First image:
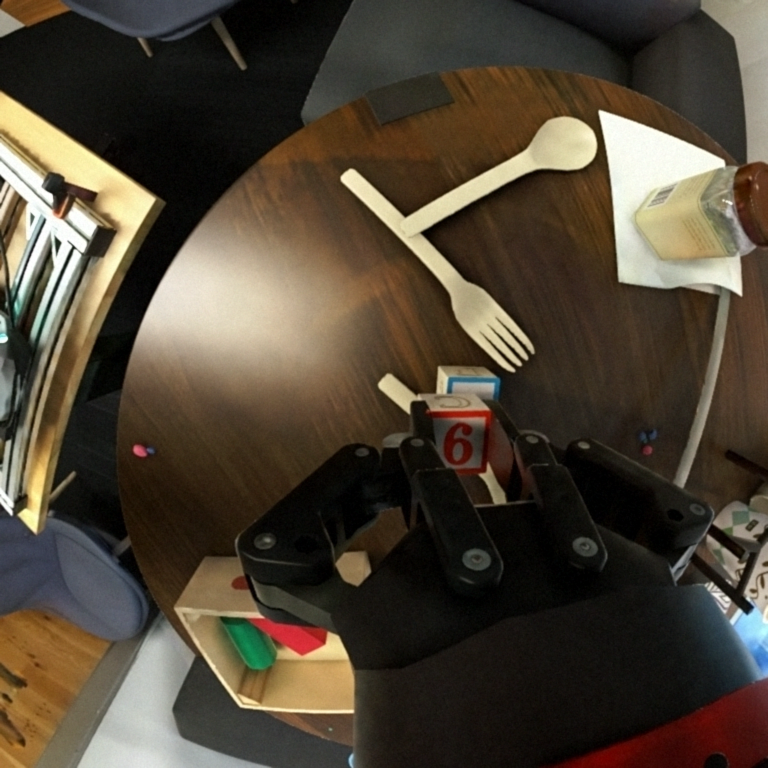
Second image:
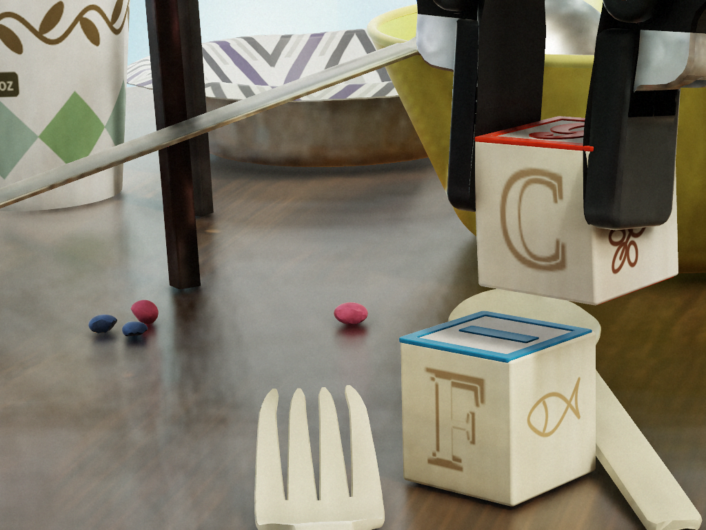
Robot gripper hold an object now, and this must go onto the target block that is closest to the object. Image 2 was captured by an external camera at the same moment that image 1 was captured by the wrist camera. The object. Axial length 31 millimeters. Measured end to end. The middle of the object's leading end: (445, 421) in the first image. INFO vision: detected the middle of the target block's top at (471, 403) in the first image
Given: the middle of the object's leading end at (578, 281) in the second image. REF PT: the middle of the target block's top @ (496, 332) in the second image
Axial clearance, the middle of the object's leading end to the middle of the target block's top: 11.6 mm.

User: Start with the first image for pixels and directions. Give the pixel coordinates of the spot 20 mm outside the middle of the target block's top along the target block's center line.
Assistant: (481, 414)

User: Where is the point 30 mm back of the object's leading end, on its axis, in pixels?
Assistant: (456, 444)

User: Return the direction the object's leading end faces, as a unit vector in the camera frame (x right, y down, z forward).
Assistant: [0.00, -0.22, 0.98]

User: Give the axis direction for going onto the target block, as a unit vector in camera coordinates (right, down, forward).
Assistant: [0.00, -0.22, 0.98]

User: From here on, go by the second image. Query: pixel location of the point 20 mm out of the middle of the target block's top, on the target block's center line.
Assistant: (494, 236)

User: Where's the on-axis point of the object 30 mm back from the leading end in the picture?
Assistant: (577, 132)

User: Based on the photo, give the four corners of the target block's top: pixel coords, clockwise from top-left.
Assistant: (396, 337), (482, 307), (596, 328), (512, 360)

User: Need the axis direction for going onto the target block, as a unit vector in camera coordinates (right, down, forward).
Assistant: [0.03, 0.97, 0.23]

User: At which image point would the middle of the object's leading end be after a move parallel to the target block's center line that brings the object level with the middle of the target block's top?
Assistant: (579, 337)

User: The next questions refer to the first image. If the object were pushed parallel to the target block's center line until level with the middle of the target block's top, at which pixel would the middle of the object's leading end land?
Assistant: (441, 415)

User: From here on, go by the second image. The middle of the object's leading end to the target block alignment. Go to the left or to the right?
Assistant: left

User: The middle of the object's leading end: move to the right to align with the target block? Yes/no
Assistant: no

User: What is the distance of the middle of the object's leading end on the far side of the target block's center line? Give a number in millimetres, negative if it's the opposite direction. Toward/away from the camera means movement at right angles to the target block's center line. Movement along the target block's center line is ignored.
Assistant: -4.4

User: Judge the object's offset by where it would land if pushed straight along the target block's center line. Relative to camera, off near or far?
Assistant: Near

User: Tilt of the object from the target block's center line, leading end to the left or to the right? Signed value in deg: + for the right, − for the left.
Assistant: -0.2
